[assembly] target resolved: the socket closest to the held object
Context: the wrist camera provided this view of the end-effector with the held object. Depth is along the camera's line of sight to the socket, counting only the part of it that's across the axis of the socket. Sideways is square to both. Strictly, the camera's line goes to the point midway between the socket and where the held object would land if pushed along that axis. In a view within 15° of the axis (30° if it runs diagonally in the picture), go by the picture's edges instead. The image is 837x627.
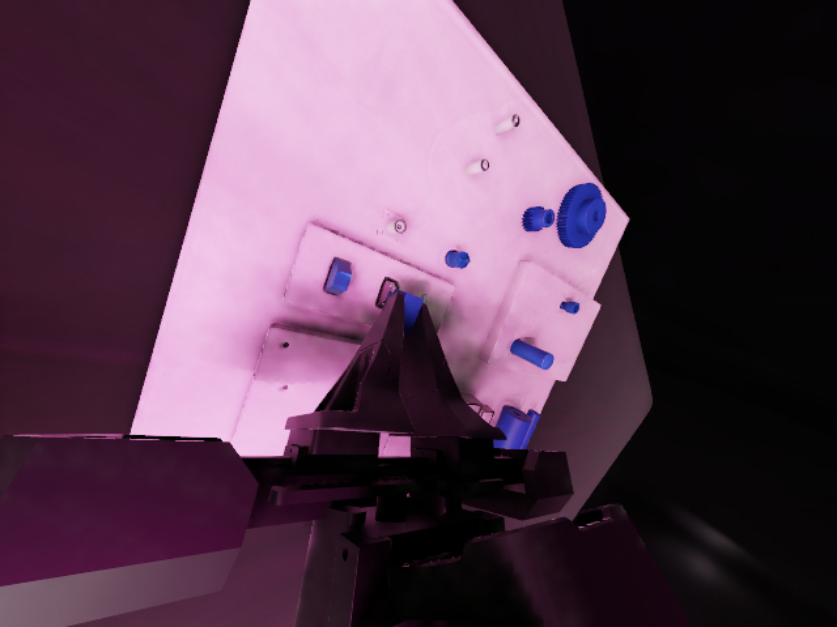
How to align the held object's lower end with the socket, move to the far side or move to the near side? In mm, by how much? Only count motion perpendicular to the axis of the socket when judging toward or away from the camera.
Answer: 3.7 mm to the far side
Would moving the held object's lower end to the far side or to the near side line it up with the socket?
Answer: far side
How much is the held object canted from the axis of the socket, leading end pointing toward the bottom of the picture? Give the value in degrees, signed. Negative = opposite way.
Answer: 3
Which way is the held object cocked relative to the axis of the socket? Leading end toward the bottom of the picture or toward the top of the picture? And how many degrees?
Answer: 3° down
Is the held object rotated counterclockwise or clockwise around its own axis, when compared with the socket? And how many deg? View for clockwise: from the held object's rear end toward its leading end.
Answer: 3° clockwise
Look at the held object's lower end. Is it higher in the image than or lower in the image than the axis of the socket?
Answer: lower
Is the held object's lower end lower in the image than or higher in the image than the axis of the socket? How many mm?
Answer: 5.4 mm lower
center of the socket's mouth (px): (388, 294)
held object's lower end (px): (389, 304)
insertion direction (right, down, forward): [-0.46, -0.27, 0.85]
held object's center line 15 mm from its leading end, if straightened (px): (399, 310)
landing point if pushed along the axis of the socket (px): (380, 298)
